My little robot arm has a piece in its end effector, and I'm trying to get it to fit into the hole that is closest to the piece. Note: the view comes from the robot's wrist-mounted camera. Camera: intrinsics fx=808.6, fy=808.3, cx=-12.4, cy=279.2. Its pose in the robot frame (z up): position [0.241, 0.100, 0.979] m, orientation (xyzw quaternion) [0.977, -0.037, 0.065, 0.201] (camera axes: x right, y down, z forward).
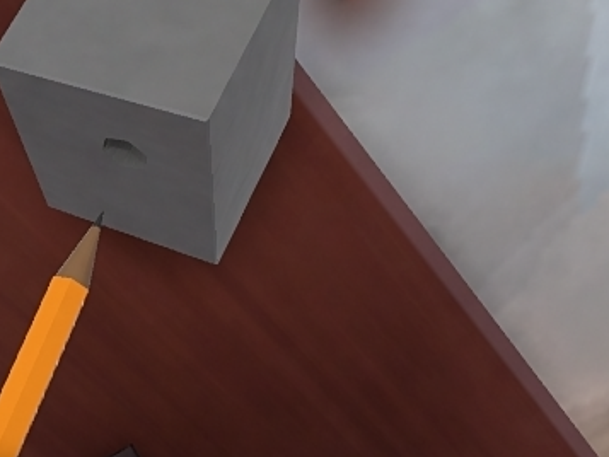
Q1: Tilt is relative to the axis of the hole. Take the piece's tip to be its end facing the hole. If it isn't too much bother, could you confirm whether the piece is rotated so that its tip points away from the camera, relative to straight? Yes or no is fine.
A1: Yes

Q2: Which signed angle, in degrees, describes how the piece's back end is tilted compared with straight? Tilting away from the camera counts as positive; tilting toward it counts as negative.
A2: -4°

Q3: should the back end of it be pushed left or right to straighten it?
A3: left

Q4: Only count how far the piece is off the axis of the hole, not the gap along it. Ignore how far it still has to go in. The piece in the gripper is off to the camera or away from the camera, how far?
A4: Away from the camera, 2 mm.

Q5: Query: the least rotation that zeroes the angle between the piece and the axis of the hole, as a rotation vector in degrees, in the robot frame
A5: [3, -4, -2]

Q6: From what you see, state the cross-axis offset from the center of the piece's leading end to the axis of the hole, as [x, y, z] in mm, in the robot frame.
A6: [-1.4, 2.0, 0.9]

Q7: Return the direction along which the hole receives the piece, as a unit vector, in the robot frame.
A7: [0.59, 0.64, -0.50]

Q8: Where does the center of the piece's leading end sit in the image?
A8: (103, 211)

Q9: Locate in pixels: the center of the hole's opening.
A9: (124, 153)

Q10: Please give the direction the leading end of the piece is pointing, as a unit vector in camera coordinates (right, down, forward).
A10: [0.41, -0.85, 0.34]

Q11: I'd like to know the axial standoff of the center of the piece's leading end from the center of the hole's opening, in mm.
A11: 12 mm

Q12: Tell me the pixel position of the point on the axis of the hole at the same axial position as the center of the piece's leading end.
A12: (97, 203)
